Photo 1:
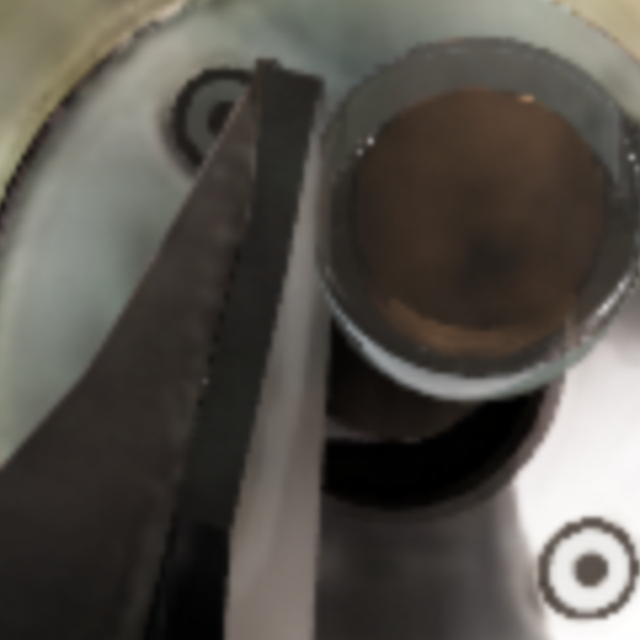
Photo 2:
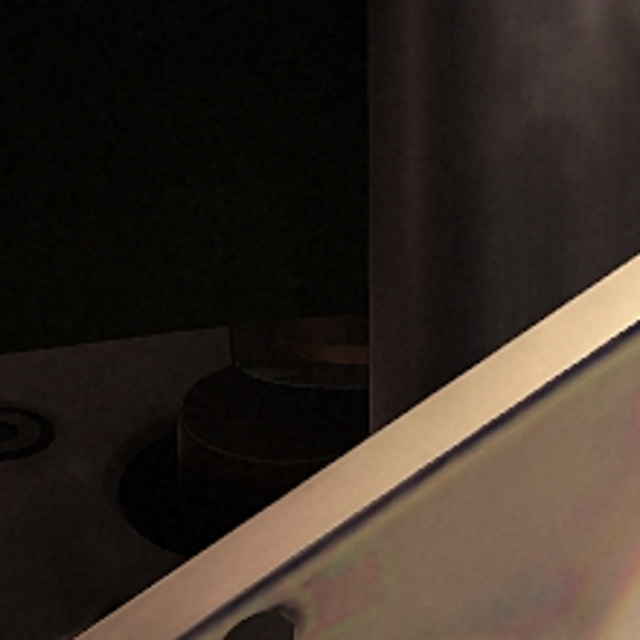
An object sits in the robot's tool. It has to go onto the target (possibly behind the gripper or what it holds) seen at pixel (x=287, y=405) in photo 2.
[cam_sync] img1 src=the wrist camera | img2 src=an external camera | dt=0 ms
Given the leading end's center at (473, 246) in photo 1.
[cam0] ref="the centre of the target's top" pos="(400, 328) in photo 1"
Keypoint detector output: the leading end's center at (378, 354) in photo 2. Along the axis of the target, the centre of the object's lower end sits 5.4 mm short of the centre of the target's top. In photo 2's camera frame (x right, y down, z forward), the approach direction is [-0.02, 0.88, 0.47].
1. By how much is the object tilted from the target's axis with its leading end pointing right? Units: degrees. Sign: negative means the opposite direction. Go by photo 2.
+2.9
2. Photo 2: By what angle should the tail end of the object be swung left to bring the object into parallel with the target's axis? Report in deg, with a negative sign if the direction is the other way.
-2.9
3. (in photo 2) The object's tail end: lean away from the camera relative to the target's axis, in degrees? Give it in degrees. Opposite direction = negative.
+15.7
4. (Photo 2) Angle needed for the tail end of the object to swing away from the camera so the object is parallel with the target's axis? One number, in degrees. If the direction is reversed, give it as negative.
-15.7
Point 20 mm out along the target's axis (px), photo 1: (472, 312)
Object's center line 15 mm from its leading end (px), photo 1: (479, 206)
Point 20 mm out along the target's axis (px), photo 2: (285, 193)
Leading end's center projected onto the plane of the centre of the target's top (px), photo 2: (379, 411)
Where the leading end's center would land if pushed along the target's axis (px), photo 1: (454, 252)
